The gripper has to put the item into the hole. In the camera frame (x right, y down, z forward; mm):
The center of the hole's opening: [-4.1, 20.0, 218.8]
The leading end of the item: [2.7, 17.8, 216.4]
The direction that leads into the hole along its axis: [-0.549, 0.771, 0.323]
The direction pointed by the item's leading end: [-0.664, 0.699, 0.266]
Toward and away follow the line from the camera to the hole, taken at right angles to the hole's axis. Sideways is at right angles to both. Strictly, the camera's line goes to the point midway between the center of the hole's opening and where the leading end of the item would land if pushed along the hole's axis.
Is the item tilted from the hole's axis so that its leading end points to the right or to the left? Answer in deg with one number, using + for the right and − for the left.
-8

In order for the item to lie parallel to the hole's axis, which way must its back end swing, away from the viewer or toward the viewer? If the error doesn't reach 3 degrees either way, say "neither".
toward

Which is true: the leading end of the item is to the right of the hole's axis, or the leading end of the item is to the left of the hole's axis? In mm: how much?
4.2 mm right
